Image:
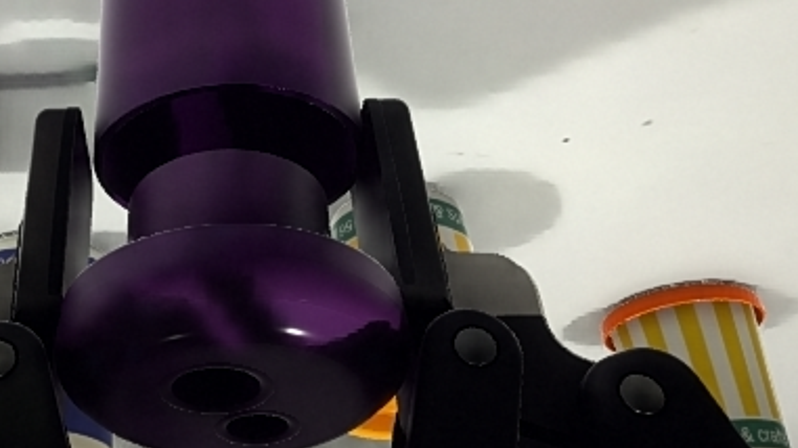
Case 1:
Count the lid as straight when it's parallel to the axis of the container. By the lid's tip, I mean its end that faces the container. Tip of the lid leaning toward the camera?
No

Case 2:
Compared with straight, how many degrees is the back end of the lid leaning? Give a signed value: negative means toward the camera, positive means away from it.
-6°

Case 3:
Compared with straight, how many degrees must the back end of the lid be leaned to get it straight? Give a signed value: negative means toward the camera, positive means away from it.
+6°

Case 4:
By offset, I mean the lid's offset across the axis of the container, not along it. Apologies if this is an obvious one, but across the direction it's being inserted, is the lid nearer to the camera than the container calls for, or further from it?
nearer

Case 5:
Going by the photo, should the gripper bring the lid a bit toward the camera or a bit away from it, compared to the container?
A bit away from the camera, 4.9 mm.
